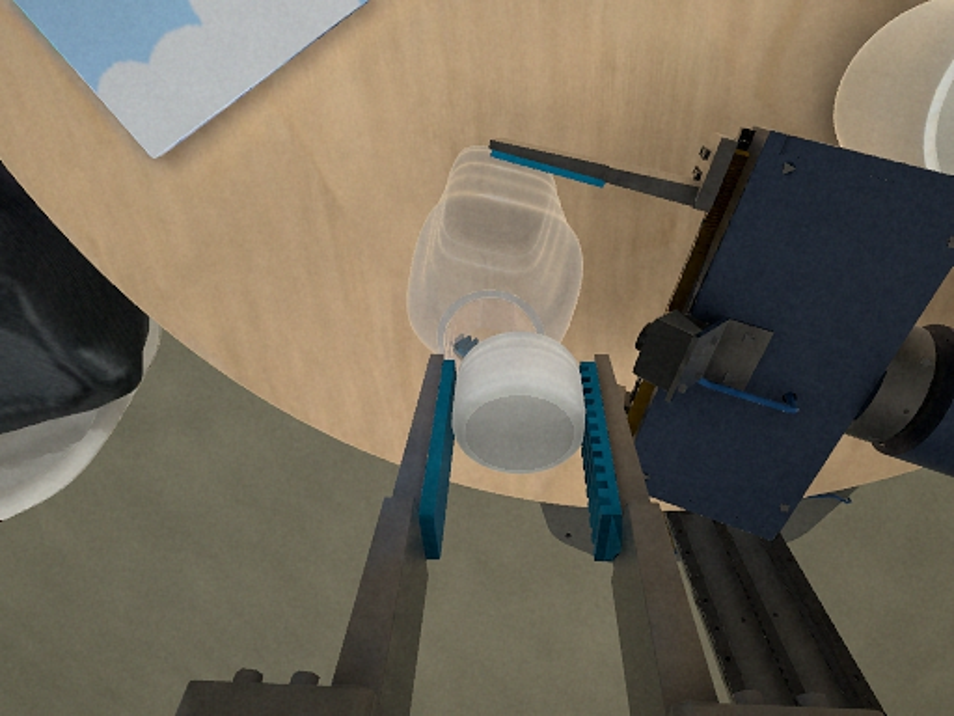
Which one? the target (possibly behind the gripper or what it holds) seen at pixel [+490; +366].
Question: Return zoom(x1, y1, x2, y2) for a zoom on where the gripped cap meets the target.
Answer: zoom(400, 270, 640, 510)
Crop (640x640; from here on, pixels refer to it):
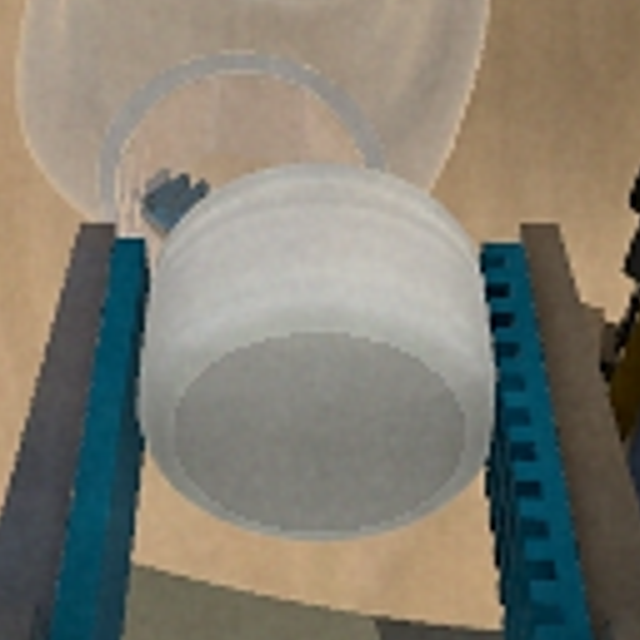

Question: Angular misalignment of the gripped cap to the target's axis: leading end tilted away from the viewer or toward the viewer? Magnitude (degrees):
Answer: 11 degrees toward

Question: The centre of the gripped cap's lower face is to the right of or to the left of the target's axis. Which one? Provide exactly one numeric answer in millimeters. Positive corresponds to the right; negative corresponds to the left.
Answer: +7.8

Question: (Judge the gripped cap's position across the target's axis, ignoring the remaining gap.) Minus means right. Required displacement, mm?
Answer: 7.8 mm

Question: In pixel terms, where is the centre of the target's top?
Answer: x=240, y=254

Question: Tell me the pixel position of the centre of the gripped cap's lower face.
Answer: x=316, y=279

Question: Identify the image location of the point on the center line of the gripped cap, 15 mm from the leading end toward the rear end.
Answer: x=317, y=385

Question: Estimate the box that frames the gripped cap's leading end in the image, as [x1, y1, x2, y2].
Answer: [159, 153, 476, 389]

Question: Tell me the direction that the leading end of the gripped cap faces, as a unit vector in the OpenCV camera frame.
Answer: [0.05, -0.63, 0.77]

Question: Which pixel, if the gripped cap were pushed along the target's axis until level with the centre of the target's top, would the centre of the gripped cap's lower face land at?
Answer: x=315, y=246

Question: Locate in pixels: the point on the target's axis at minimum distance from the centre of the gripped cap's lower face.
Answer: x=238, y=288
